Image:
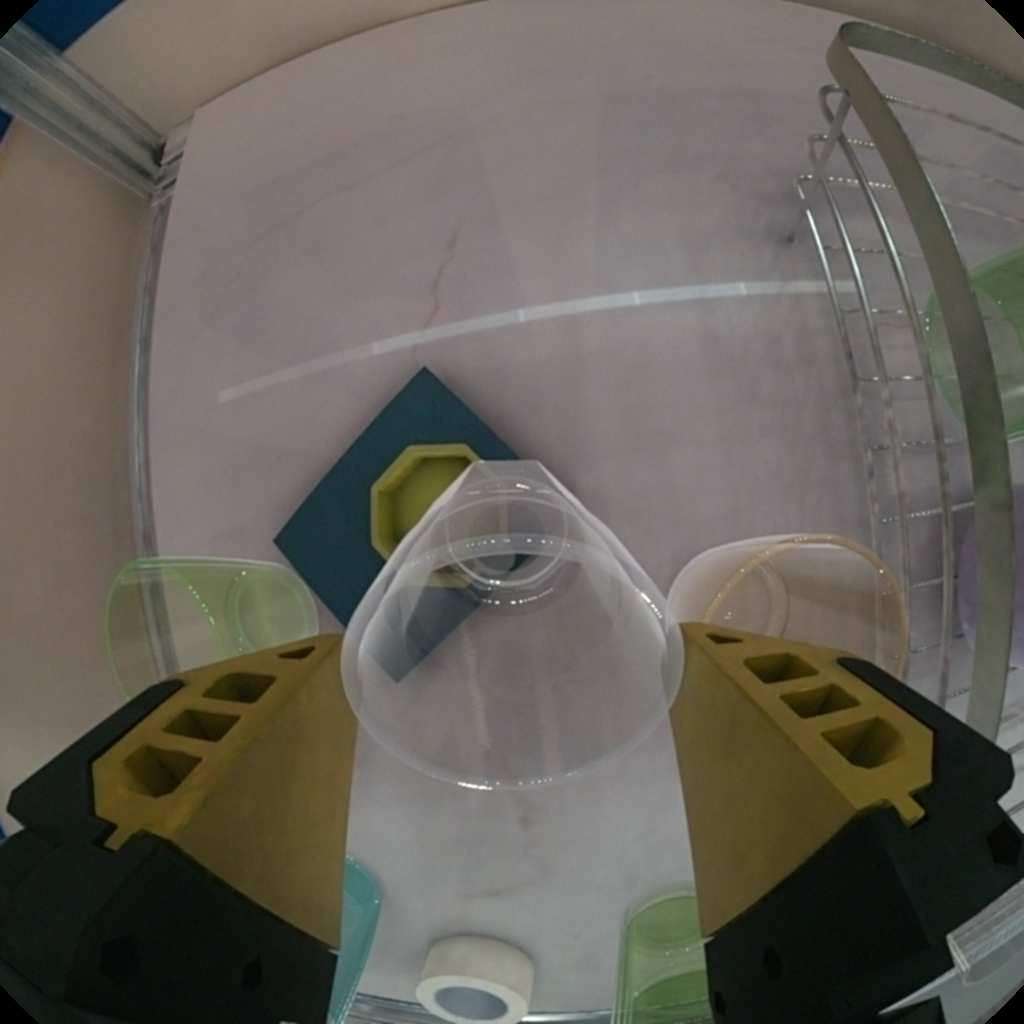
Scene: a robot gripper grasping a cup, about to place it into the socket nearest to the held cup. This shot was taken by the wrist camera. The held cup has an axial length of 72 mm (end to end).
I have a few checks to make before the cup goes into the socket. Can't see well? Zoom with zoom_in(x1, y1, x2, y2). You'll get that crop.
zoom_in(240, 330, 690, 780)
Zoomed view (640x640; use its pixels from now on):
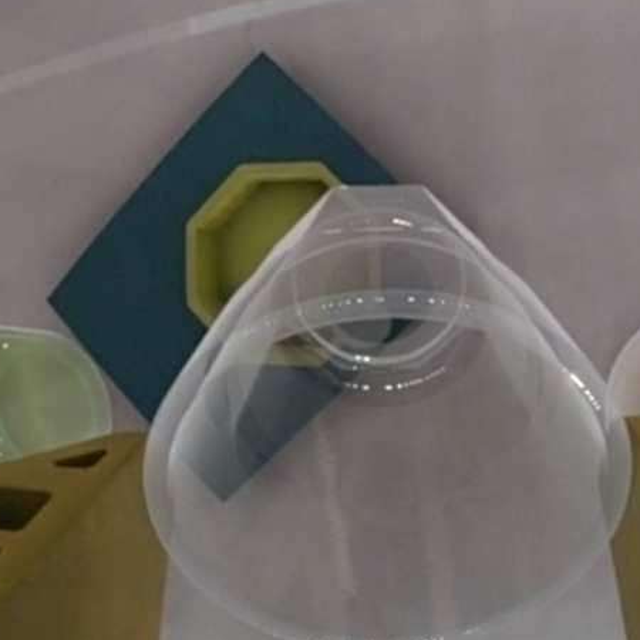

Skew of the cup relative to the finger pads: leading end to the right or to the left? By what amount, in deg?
1° left

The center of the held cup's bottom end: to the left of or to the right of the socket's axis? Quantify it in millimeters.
30.9 mm right

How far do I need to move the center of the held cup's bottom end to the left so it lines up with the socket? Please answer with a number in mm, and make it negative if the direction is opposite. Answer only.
30.9

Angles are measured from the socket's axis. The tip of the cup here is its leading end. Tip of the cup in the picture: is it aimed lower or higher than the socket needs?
higher

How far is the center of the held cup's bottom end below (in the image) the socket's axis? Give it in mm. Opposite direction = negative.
3.3

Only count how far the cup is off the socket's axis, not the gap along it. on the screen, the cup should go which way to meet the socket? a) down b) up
b

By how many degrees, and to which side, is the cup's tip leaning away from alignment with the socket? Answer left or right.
8 degrees, left

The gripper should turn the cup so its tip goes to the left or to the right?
So the tip goes to the right.
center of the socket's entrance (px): [279, 264]
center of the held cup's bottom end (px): [378, 282]
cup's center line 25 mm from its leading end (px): [381, 338]
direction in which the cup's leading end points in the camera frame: [-0.03, -0.39, 0.92]
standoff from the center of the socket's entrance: 28.5 mm
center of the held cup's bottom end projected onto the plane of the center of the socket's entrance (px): [394, 277]
